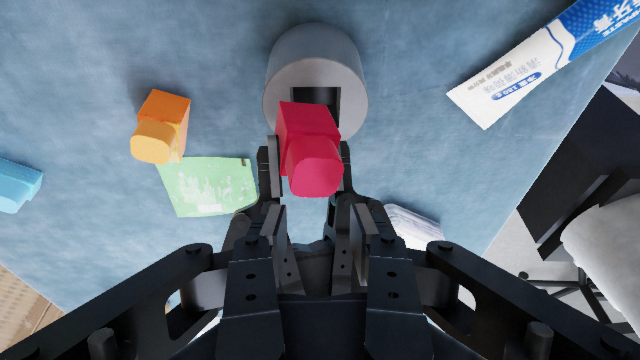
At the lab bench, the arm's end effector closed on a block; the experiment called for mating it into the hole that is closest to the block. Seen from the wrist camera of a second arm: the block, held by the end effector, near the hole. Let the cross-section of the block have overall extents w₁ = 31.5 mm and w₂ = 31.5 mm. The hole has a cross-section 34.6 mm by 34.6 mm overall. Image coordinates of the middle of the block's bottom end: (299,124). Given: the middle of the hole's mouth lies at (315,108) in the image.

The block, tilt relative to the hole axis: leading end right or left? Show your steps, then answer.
Leading end at (299,124)
50 mm back along its center line: (314,170)
If it were straight, that would be at (297,177)
The difference has a component of 16.7 px right
At about 1.8 px/mm, that's 16.7 / 1.8 = 9.3 mm
Its tail end leans asin(9.3 / 50) = 11° that way, so its leading end points left
Final answer: left

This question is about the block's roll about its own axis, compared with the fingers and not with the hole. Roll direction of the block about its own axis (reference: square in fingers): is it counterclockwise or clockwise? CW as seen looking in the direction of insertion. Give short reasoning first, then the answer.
Across its leading end, its midline runs from (276,122) to (321,126)
Square in the fingers, that would run from (275,125) to (322,123)
So it's rolled about 9° clockwise
Final answer: clockwise

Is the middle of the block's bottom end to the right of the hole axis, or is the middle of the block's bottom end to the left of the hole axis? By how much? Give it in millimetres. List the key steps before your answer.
Leading end at (299,124), hole at (315,108)
Gap along the axis ≈ 18.7 mm
Pushed straight in, it lands at (300,108)
Its miss has a component of 15.5 px left
Scale that way ≈ 1.41 px/mm
Offset = 15.5 / 1.41 = 11.0 mm
Final answer: left, 11.0 mm

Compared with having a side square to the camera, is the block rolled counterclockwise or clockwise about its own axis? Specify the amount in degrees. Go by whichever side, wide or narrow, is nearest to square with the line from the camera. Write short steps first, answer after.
Across its leading end, its midline runs from (276,122) to (321,126)
Square to the camera, that would run from (277,131) to (321,116)
So it's rolled about 26° clockwise
Final answer: clockwise, 26°

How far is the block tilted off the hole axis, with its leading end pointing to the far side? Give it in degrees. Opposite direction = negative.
6

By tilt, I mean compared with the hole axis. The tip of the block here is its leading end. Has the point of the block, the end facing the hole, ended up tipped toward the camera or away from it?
Away from it

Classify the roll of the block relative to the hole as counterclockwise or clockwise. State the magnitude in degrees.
clockwise, 13°

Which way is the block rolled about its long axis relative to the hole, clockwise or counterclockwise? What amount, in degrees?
clockwise, 13°

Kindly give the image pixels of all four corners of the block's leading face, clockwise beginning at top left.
(279,100), (327,105), (317,145), (272,142)

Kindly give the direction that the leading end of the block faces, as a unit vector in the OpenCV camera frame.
[-0.21, -0.63, 0.74]

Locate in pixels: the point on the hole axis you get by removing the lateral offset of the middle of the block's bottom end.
(315,124)
